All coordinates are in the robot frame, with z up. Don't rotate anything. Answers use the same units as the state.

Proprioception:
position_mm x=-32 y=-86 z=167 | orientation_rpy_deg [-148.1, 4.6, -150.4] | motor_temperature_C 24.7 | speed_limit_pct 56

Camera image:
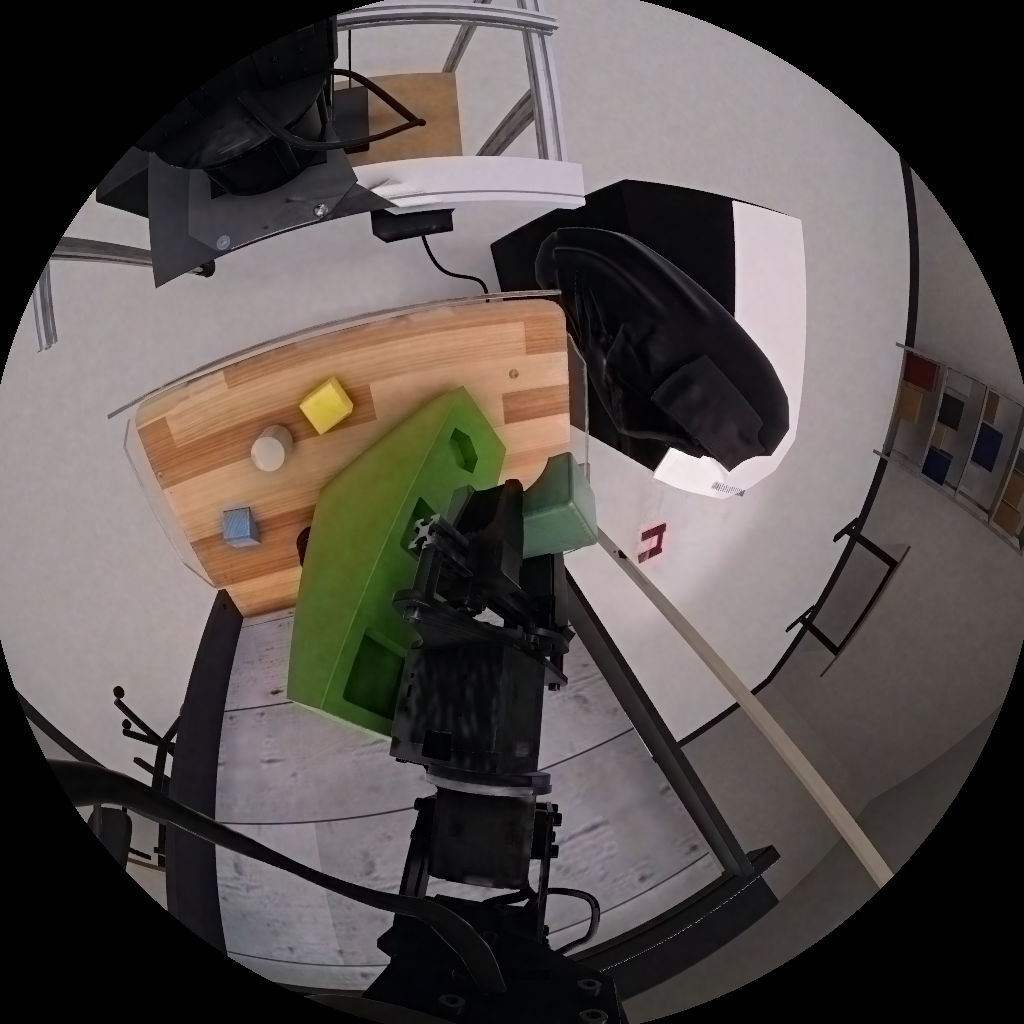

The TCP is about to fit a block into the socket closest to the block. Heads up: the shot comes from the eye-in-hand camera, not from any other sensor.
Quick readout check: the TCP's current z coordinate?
167
